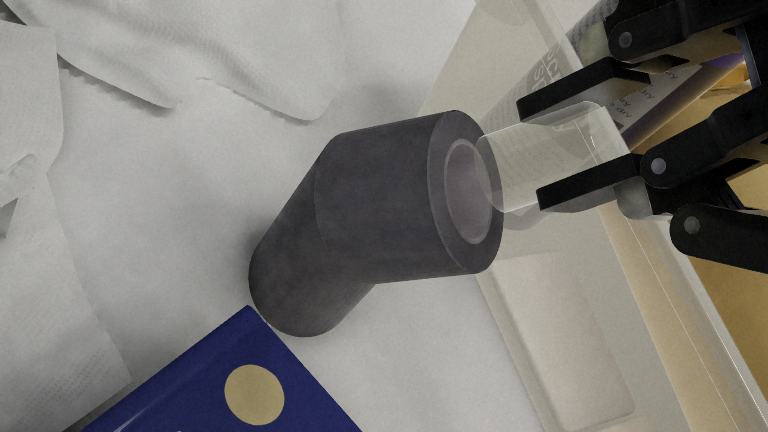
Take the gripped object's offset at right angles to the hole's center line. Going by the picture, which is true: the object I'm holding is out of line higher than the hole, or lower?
higher
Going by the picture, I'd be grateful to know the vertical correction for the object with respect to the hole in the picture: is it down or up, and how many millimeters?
Down, 4.2 mm
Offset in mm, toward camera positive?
-14.6 mm
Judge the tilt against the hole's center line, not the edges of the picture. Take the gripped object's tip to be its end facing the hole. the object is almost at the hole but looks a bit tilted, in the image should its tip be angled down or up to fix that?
its tip should be angled up.
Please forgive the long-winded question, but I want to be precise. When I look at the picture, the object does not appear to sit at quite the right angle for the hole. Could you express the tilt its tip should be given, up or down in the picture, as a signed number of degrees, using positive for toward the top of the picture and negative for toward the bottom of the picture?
+9°
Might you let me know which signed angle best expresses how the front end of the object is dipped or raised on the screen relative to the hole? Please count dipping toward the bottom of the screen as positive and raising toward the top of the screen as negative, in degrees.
+9°
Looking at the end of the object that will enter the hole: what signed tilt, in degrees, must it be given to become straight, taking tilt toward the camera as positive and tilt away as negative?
2°
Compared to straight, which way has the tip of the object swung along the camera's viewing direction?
Away from the camera
